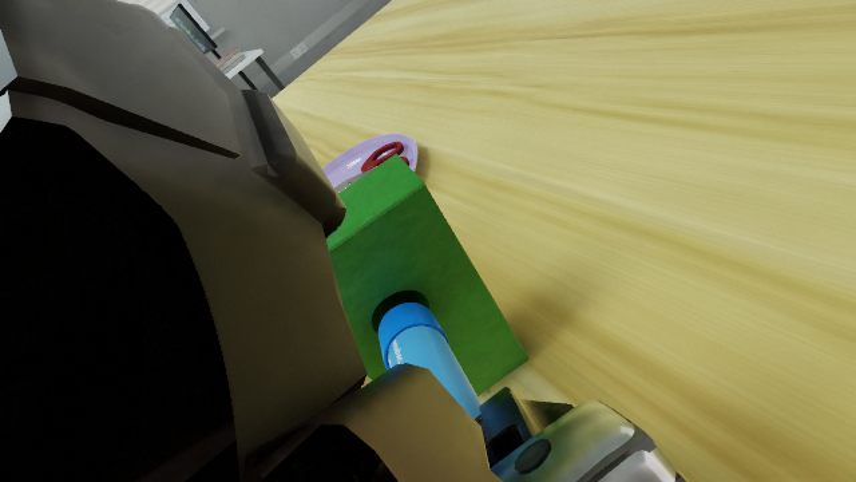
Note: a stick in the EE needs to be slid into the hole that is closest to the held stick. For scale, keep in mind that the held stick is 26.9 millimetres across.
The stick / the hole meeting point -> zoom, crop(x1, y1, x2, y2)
crop(310, 260, 450, 400)
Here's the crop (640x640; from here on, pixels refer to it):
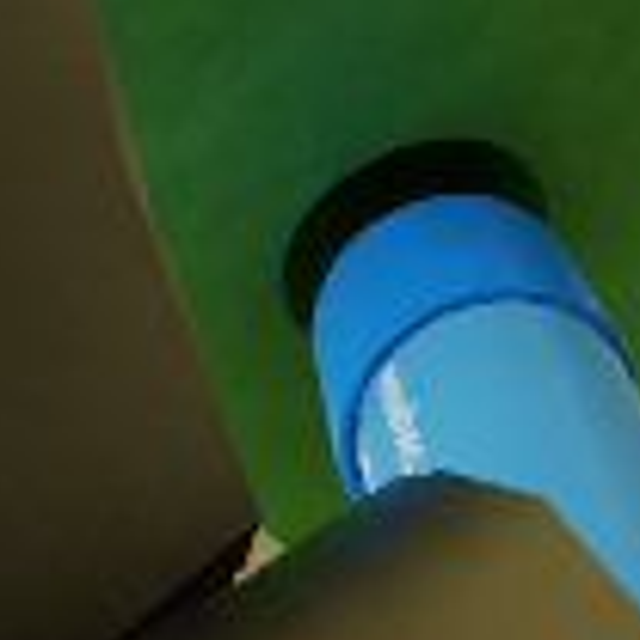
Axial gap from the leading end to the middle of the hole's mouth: 7 mm
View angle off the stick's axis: 30°
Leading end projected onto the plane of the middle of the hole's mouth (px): (422, 267)
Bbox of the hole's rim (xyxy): [281, 138, 547, 354]
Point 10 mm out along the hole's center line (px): (450, 317)
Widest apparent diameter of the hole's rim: 284 px
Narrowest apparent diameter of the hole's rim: 192 px
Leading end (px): (446, 315)
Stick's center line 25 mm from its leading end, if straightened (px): (541, 511)

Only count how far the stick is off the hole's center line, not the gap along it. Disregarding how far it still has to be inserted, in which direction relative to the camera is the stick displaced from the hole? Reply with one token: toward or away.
away

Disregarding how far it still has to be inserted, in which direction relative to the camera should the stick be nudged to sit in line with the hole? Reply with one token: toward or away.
toward
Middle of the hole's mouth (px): (417, 250)
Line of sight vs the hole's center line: 46°
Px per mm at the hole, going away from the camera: 7.0
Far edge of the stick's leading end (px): (495, 420)

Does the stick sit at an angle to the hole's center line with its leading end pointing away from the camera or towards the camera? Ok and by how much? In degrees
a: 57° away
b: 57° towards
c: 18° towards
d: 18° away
d

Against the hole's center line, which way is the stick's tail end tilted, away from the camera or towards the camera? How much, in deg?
Towards, 18°

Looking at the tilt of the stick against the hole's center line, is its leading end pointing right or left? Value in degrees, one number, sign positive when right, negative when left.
2
